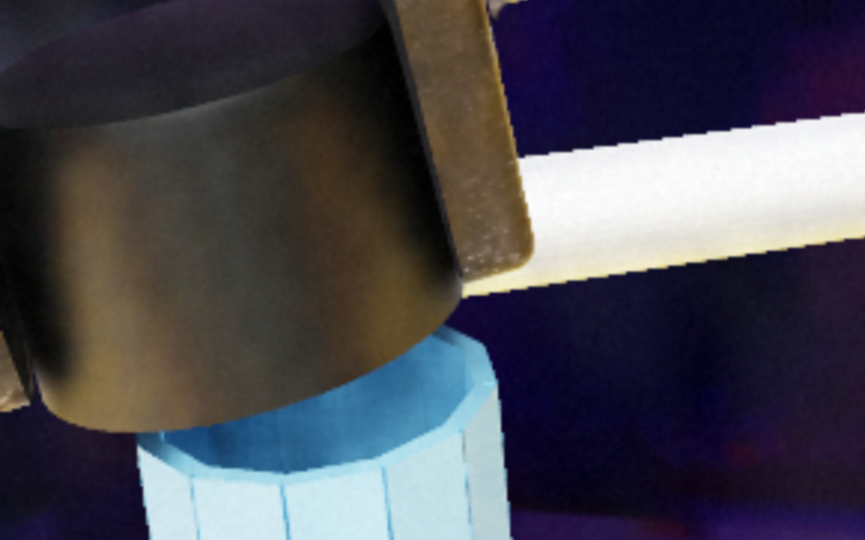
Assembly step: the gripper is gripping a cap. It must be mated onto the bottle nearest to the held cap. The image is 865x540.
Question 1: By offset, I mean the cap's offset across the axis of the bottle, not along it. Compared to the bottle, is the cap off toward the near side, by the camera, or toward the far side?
Toward the far side, 3.3 mm.

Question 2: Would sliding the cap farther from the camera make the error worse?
Yes

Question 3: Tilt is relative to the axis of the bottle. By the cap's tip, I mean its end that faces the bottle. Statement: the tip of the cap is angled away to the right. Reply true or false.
true

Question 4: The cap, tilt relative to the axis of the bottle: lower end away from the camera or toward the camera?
Toward

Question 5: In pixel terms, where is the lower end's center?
[258, 329]

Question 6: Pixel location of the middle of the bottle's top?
[317, 391]

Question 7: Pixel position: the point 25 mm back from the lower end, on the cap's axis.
[185, 71]

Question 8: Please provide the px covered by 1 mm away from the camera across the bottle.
5.2

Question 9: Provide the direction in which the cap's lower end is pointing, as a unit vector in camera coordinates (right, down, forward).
[0.15, 0.94, 0.32]

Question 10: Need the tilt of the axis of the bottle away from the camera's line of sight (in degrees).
62°

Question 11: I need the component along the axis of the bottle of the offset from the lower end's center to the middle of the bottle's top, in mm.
5.4 mm

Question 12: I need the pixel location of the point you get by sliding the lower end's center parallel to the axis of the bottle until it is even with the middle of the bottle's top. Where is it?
[265, 382]
